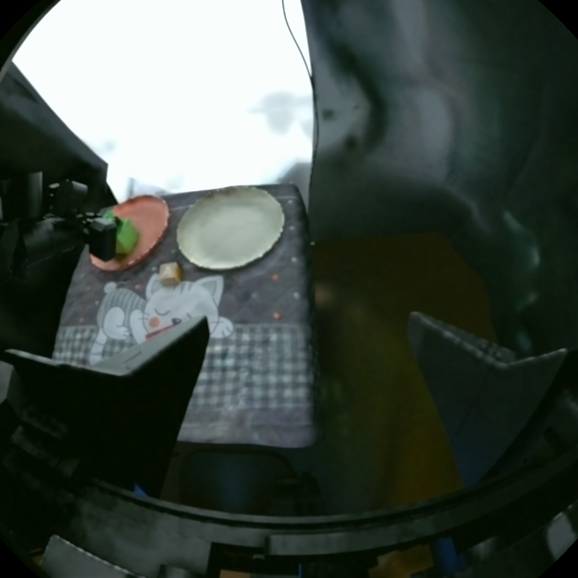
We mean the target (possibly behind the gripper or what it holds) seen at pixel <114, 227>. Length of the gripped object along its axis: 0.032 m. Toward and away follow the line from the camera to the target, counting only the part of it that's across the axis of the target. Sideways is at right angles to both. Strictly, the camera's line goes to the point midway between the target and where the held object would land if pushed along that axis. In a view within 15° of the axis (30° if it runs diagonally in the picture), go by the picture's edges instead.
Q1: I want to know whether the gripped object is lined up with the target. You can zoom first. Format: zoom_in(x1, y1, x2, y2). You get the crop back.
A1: zoom_in(70, 160, 170, 260)
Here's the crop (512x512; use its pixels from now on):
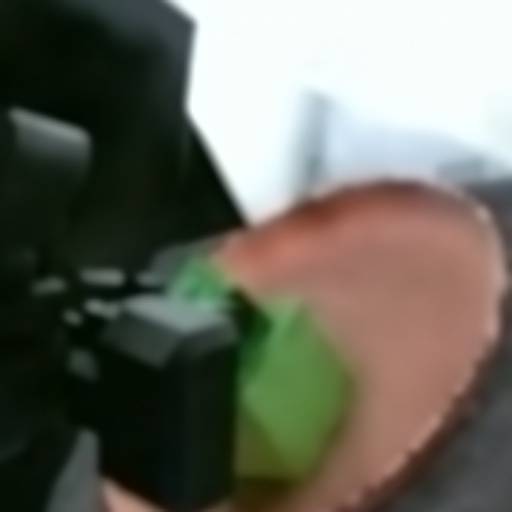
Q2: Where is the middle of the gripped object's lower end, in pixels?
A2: (231, 341)
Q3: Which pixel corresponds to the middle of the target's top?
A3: (228, 347)
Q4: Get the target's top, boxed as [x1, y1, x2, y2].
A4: [158, 298, 302, 401]
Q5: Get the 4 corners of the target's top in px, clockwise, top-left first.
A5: (215, 298), (302, 298), (244, 401), (158, 397)
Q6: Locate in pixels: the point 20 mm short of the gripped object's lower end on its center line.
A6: (204, 315)
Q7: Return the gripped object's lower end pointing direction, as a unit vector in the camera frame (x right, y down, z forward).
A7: [-0.03, 0.28, 0.96]
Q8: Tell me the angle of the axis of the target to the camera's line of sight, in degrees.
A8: 55°
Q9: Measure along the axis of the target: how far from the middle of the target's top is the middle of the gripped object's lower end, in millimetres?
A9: 6 mm
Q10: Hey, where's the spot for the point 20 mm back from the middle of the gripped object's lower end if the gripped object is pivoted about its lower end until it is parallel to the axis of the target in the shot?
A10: (206, 307)
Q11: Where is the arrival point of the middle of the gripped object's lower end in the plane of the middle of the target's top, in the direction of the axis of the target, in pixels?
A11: (238, 350)
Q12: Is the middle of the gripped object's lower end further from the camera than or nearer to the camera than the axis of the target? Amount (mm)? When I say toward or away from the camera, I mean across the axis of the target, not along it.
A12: nearer, 6 mm
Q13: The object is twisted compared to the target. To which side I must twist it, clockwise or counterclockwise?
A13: Counterclockwise
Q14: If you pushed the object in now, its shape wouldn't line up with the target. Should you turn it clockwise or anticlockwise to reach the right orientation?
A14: Turn it anticlockwise.
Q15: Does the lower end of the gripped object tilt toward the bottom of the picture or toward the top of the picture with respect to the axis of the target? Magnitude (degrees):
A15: up, 6°
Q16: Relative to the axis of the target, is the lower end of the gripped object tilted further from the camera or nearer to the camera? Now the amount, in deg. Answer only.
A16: further, 9°
